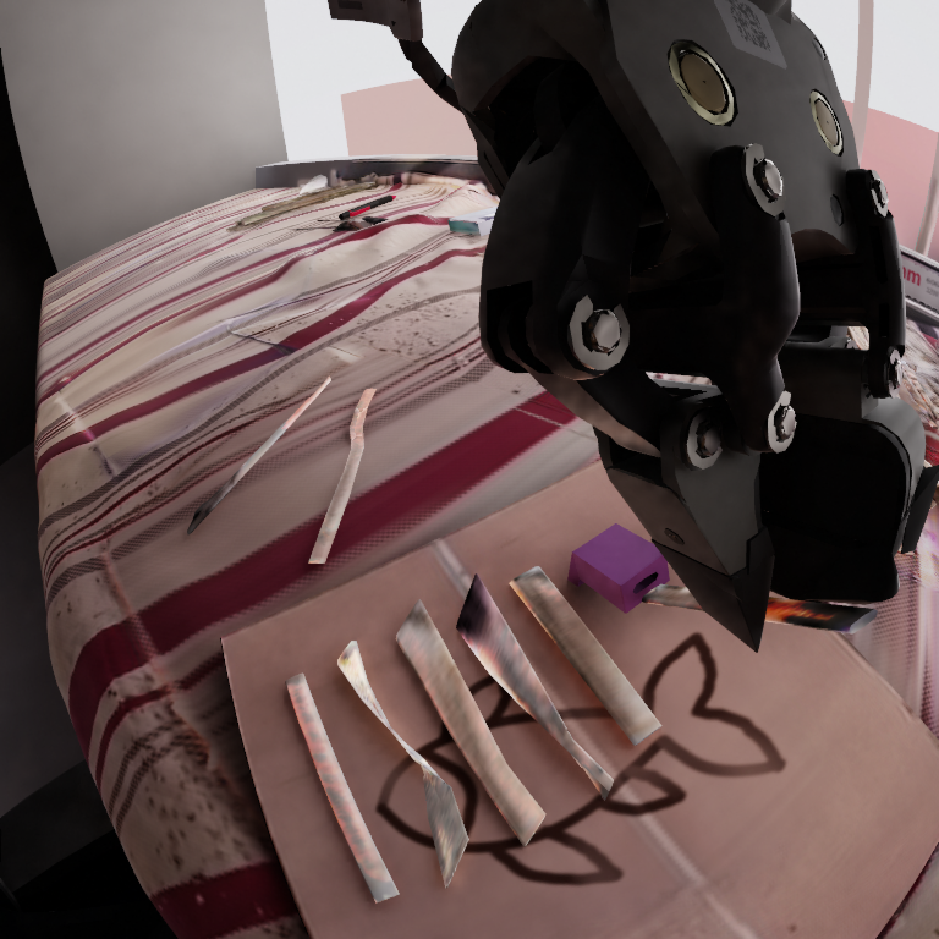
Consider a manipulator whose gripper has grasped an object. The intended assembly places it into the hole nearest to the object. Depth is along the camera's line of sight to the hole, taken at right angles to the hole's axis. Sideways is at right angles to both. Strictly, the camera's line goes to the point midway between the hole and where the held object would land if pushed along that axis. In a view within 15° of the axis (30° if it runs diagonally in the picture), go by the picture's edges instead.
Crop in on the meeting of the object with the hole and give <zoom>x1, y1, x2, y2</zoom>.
<zoom>590, 540, 720, 670</zoom>
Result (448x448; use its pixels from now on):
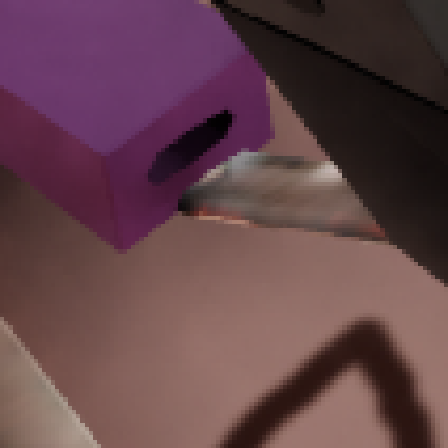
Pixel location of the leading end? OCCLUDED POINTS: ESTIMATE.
[212, 182]
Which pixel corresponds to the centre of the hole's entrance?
[191, 146]
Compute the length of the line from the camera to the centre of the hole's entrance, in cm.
14.3 cm
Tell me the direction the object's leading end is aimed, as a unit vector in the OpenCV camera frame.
[-0.29, 0.11, 0.95]
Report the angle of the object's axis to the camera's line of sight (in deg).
39°
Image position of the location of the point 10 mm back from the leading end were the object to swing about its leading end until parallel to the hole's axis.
[296, 238]
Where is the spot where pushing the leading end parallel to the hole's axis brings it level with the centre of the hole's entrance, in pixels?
[193, 170]
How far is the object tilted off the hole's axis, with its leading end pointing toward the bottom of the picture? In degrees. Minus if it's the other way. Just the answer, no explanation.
+14
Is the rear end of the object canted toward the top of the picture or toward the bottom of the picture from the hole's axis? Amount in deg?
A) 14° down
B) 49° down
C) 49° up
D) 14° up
D
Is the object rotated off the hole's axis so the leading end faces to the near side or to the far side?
Far side
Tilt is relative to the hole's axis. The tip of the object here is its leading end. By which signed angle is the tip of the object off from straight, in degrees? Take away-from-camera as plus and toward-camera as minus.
+19°
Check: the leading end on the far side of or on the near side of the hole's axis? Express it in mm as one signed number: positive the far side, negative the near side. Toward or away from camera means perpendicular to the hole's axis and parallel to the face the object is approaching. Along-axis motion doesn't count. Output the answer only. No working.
+2.2
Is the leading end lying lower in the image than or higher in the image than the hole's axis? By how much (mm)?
Lower, 1.5 mm
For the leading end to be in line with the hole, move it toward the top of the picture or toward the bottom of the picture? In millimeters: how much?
Up, 1.5 mm
